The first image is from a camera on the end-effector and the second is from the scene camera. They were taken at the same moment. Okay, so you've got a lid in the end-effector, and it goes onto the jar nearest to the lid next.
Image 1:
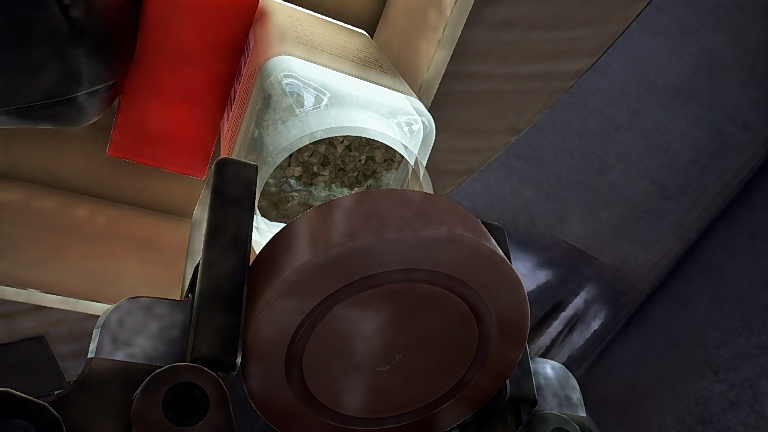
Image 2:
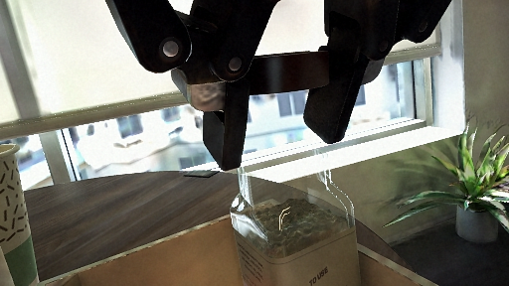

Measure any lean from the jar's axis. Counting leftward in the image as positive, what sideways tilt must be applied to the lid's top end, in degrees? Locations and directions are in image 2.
3.7°
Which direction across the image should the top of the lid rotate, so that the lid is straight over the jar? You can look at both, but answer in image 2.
Left
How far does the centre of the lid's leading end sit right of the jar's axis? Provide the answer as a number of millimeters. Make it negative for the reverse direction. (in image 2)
1
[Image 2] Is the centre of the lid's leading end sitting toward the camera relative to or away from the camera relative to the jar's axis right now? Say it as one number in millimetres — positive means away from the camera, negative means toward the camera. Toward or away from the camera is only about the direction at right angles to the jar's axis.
0
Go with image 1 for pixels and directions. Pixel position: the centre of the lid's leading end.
(374, 303)
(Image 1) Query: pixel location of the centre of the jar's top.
(342, 215)
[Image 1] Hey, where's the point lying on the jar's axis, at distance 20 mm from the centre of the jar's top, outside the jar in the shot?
(360, 267)
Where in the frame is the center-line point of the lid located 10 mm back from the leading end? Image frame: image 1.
(388, 344)
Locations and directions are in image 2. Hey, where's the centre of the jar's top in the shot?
(281, 160)
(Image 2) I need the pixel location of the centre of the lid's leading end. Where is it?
(272, 87)
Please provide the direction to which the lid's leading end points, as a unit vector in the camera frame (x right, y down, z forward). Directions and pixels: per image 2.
[0.09, 0.96, 0.25]
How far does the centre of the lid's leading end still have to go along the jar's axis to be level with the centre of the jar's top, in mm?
30 mm
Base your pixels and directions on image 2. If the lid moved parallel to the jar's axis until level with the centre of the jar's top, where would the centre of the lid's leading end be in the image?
(283, 159)
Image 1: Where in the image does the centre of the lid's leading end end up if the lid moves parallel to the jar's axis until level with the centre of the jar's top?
(345, 217)
